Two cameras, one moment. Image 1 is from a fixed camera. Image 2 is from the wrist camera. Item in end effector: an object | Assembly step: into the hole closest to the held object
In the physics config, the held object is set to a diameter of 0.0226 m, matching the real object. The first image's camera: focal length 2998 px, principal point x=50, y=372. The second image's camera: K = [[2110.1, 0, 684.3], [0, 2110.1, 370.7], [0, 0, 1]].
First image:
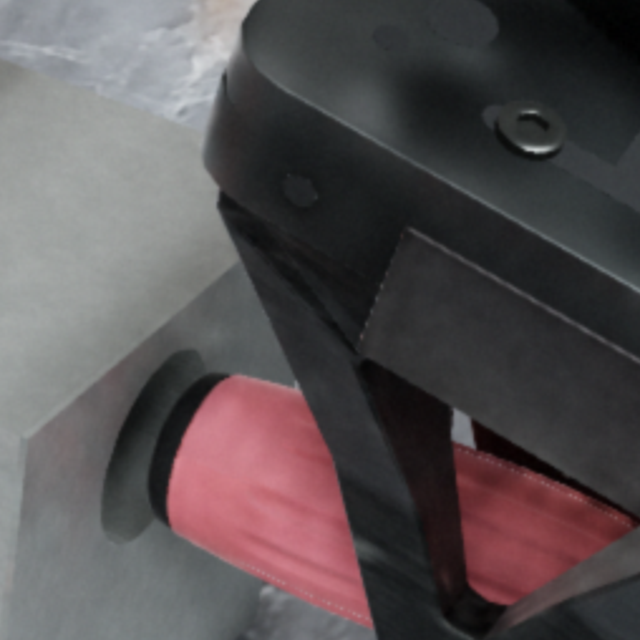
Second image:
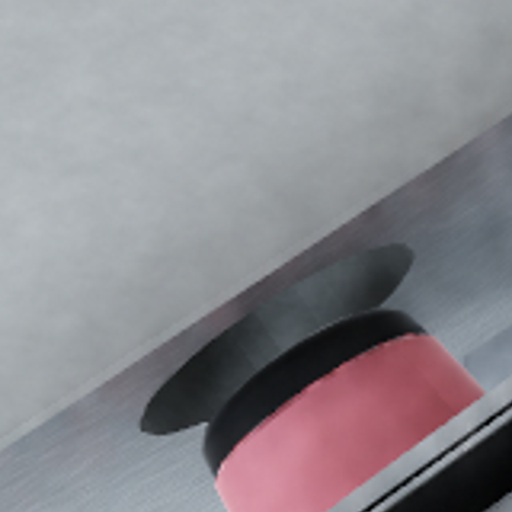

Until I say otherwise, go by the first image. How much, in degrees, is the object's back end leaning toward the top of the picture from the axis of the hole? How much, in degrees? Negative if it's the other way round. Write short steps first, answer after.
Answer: Leading end at x=174, y=441
30 mm back along its center line: x=412, y=534
If it were straight, that would be at x=410, y=538
The difference has a component of 4.2 px toward the top of the picture
At about 9.06 px/mm, that's 4.2 / 9.06 = 0.5 mm
Its back end leans asin(0.5 / 30) = 1° that way, so its leading end points toward the bottom of the picture
So: 1
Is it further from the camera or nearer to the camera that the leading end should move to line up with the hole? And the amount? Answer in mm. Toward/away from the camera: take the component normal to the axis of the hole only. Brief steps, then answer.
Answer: The first image: leading end at x=174, y=441, hole at x=154, y=447
The second image: leading end at x=292, y=364, hole at x=280, y=341
Let g be the gap along the axis, d the offset away from the first image's camera, and s the offset downward in the first image
s ≈ -1.5 mm
In the first image it looks 1.8 mm out along the axis: 0.94 g + 0.35 d = 1.8
In the second image it looks -0.2 mm across the axis (right is positive): 0.8 d - 0.6 s = -0.2
Solving: g = 2.4 mm, d = -1.4 mm
So: further, 1.4 mm
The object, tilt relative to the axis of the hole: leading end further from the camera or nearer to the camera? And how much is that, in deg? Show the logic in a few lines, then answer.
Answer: If it were straight, the object would be seen about 70° from end-on
It's seen about 70° from end-on
Its back end leans 70 - 70 = 0°
So: 0°
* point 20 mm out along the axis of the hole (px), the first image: x=308, y=511
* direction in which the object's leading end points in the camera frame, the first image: [-0.86, -0.34, 0.39]
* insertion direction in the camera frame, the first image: [-0.85, -0.35, 0.39]
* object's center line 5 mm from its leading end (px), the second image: x=330, y=418
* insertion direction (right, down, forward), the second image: [-0.58, -0.81, 0.11]
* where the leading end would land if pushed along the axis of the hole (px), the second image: x=273, y=337
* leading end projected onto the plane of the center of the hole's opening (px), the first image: x=155, y=433
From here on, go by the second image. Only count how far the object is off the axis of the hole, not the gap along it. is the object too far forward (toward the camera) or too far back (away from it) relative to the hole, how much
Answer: too far forward, 2.1 mm
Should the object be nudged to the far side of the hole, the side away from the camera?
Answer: Yes
